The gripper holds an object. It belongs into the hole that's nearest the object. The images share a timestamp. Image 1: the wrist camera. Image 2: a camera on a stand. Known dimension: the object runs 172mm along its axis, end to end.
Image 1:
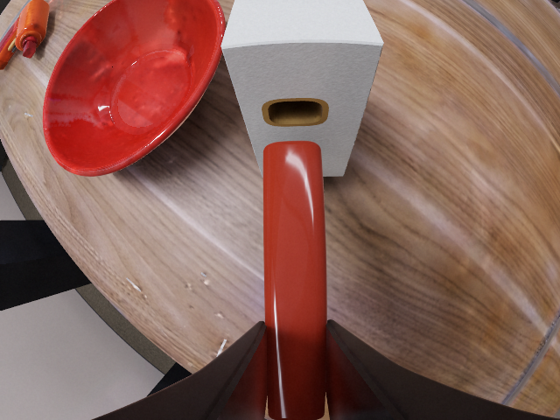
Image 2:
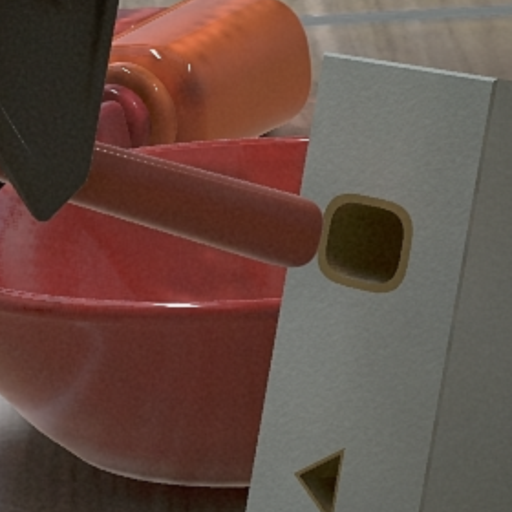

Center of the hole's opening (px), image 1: [295, 113]
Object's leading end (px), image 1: [292, 147]
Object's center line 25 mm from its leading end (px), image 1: [294, 211]
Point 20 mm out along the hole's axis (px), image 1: [296, 157]
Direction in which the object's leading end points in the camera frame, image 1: [0.00, -0.91, 0.41]
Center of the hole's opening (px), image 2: [364, 242]
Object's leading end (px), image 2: [295, 233]
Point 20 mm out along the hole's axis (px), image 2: [283, 232]
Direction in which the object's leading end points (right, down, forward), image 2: [0.74, 0.20, 0.65]
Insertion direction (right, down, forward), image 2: [0.77, 0.10, 0.63]
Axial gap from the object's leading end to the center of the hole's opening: 15.9 mm
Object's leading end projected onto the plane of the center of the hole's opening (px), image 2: [358, 241]
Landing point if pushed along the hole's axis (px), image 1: [291, 113]
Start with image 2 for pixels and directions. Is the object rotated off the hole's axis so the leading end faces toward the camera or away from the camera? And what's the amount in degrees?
Away, 1°
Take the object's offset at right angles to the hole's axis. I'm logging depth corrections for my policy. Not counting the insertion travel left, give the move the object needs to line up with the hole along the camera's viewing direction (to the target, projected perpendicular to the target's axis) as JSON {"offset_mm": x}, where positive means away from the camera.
{"offset_mm": -1.6}
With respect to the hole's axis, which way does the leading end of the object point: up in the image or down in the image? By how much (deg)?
Down, 6°
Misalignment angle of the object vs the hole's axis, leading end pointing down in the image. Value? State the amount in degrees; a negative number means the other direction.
6
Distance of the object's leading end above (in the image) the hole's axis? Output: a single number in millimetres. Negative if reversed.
0.1
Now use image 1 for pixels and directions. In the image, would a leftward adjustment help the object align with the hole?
No
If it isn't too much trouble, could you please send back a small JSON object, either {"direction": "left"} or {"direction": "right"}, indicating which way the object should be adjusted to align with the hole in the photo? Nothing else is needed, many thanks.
{"direction": "right"}
